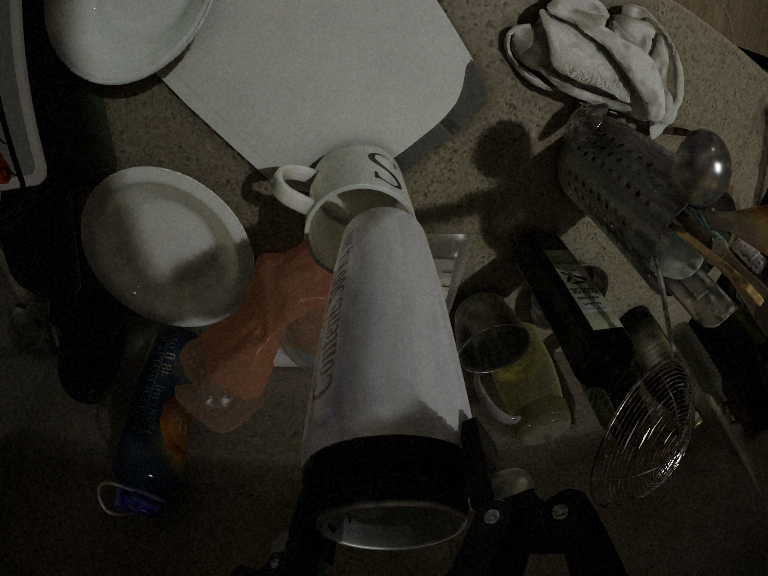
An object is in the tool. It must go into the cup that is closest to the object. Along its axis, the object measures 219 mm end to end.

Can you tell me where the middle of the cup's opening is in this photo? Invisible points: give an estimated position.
(361, 236)

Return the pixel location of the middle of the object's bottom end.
(384, 246)

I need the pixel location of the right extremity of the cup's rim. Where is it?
(413, 229)

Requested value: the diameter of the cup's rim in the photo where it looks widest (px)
105 px

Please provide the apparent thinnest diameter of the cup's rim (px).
87 px

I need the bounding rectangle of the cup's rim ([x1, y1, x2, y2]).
[308, 189, 413, 276]

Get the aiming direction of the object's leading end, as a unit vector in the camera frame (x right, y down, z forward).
[-0.01, -0.55, 0.83]

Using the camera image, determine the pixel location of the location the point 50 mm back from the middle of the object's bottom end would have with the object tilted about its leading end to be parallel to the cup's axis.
(391, 287)

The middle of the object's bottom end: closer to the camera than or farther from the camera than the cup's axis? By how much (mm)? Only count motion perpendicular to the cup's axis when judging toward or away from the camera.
farther, 7.4 mm

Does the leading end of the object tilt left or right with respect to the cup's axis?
right

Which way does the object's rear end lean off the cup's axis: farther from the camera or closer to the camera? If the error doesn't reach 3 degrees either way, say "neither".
closer

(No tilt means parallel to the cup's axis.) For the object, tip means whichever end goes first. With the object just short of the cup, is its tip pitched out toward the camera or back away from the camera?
Back away from the camera
